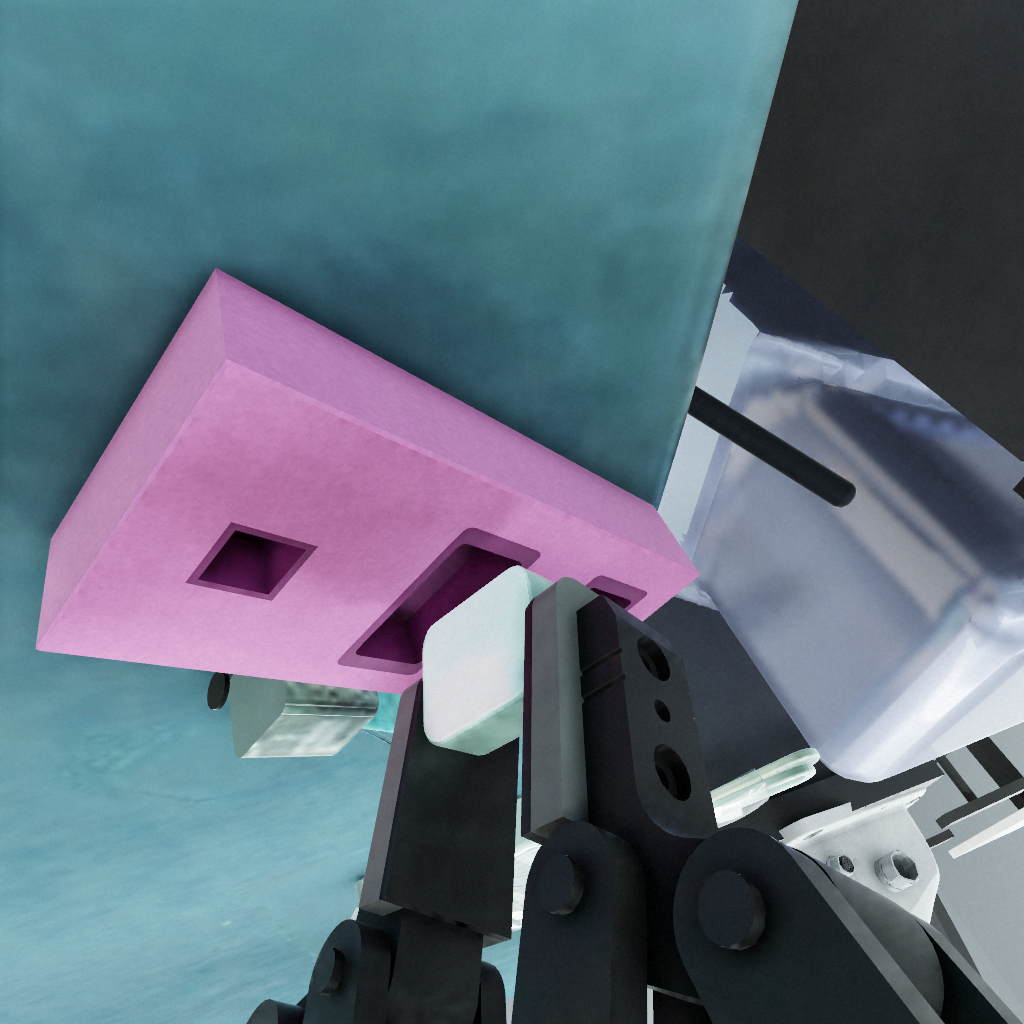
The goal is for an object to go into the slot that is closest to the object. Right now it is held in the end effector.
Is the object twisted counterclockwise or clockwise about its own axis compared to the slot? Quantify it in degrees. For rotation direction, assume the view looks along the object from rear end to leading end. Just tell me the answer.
2.0 degrees counterclockwise
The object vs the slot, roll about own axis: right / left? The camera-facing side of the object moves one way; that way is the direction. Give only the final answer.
Left
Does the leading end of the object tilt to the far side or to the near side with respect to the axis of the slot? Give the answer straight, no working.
Far side
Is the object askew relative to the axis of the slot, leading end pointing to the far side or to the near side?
Far side
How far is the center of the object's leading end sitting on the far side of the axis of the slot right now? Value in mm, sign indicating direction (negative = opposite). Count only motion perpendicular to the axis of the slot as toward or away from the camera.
-6.3
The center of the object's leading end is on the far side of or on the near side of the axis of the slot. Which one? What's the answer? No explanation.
Near side
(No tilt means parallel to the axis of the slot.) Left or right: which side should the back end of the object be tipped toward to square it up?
Right
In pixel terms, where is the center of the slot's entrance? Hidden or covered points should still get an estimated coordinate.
(437,609)
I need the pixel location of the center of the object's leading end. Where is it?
(489,607)
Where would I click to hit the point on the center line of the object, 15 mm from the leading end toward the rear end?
(495,687)
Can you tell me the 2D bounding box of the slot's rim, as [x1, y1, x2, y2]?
[352, 542, 524, 664]
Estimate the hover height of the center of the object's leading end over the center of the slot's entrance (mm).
7.7
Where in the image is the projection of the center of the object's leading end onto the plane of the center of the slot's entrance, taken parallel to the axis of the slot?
(476,573)
